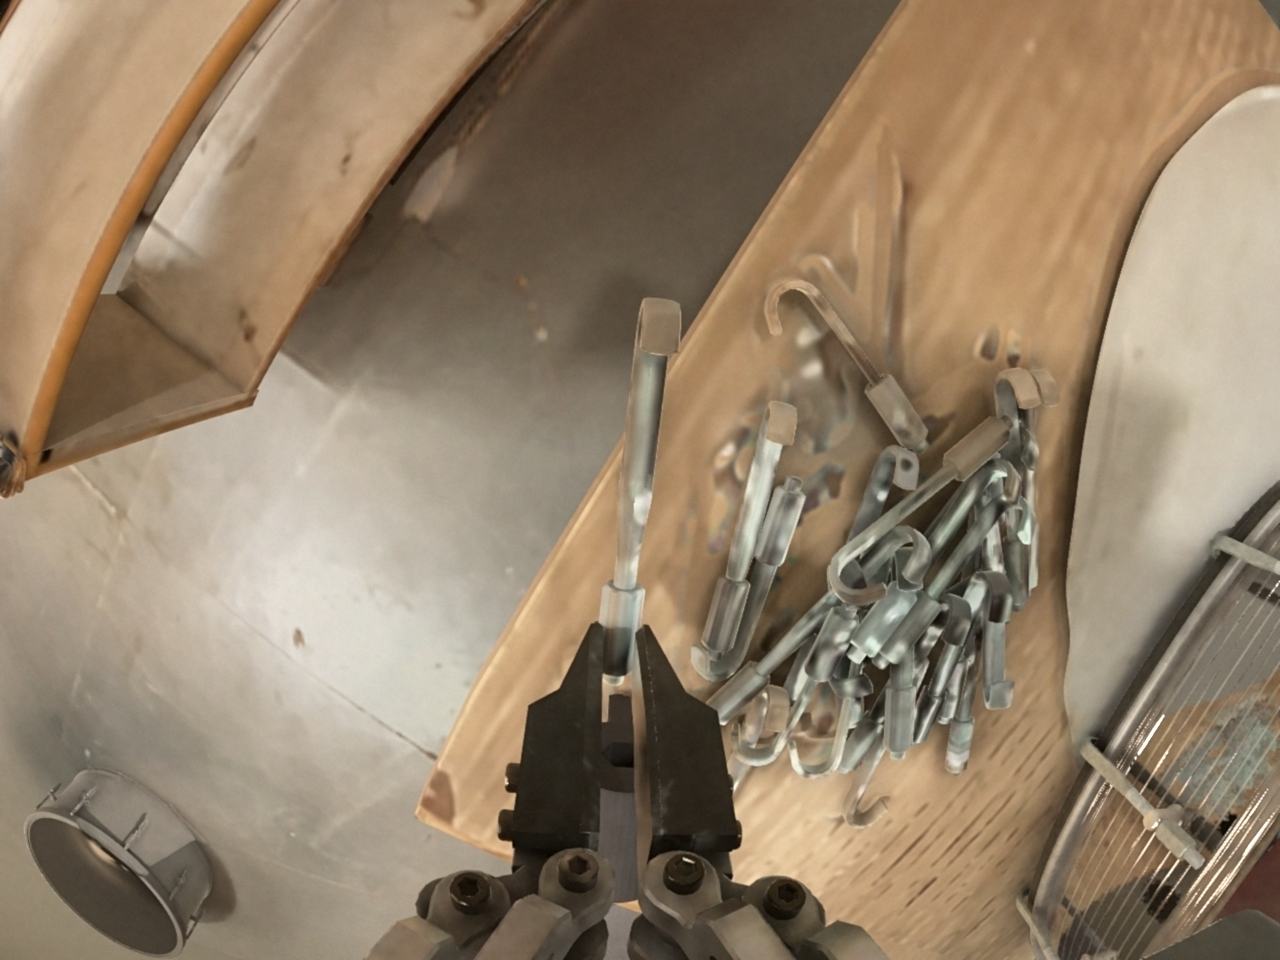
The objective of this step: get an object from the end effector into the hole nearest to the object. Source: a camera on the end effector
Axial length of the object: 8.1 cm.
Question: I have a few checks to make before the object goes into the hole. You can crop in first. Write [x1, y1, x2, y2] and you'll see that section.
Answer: [440, 550, 790, 900]
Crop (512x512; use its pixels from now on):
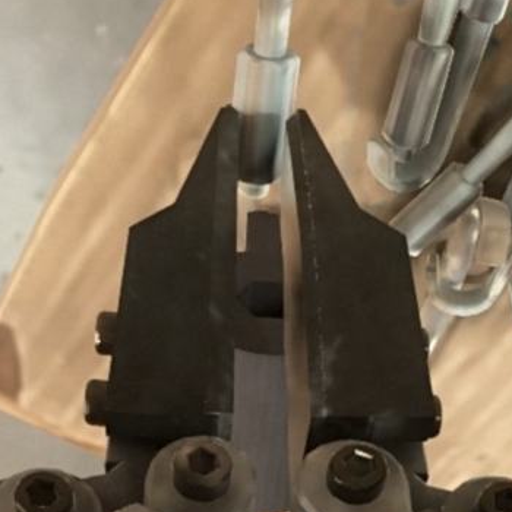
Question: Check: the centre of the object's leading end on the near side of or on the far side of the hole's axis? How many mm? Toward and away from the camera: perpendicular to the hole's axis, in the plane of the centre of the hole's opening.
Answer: near side, 8.2 mm
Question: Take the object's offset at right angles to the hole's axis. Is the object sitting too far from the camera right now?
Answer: No
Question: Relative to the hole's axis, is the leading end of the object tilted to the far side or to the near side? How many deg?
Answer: far side, 1°
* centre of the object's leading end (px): (252, 193)
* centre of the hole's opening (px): (270, 299)
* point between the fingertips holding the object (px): (260, 108)
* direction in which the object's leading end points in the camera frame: [-0.12, 0.97, 0.23]
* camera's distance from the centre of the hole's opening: 16.7 cm
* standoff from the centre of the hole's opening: 25.4 mm
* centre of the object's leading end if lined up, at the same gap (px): (285, 171)
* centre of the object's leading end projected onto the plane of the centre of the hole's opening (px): (239, 325)
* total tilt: 1°
